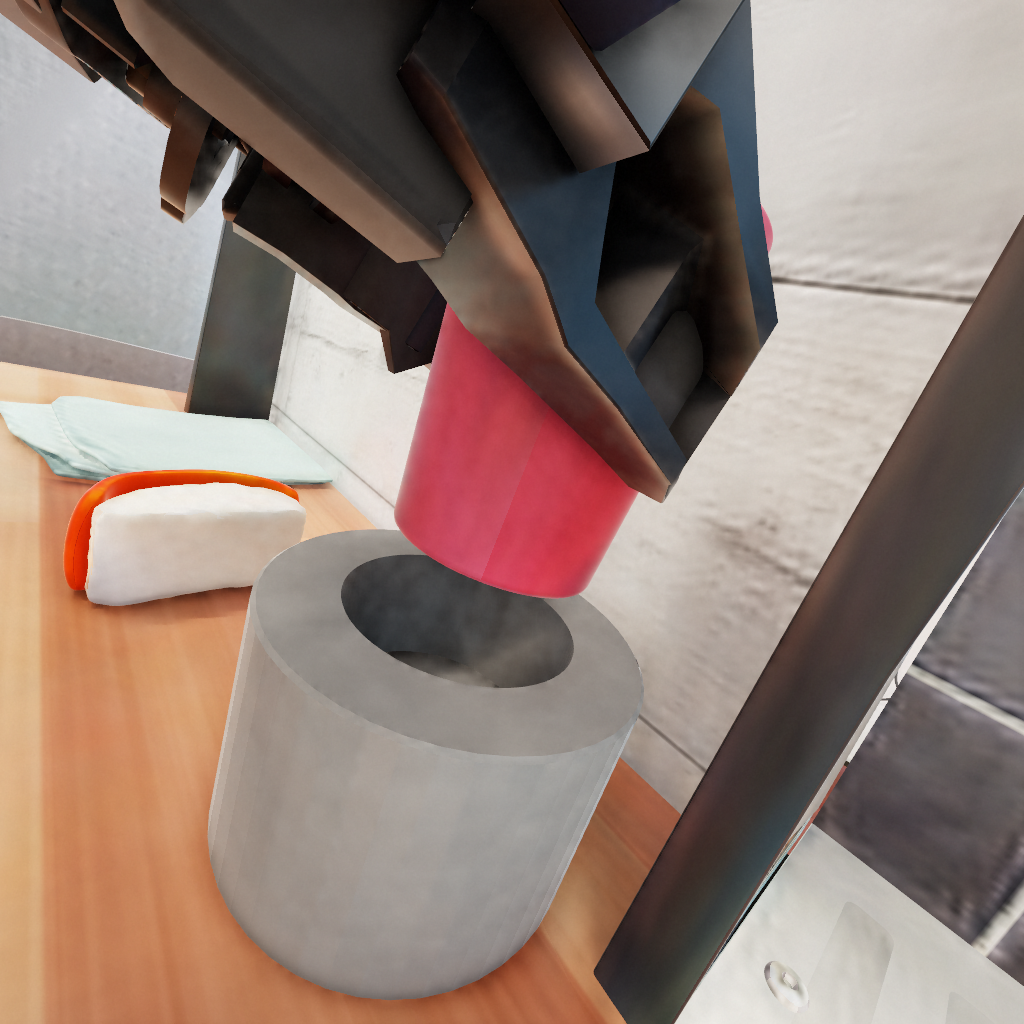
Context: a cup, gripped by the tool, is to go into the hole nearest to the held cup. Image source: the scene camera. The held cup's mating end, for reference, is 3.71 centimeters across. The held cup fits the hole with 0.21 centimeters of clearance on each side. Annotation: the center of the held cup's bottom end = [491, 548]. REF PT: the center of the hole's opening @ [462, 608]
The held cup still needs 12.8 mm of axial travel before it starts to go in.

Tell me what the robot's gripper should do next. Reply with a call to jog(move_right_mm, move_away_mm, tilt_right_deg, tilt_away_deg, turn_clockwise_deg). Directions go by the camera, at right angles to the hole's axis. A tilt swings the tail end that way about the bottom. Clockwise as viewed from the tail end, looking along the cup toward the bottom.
jog(-1.4, 1.2, -3, -2, 0)
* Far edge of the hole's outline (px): [477, 565]
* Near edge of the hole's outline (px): [438, 677]
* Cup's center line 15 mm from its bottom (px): [523, 465]
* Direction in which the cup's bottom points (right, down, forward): [-0.36, 0.91, 0.22]
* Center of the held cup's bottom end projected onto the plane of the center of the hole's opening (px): [469, 614]
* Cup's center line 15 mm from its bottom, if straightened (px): [518, 463]
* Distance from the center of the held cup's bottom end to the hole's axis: 1.9 mm
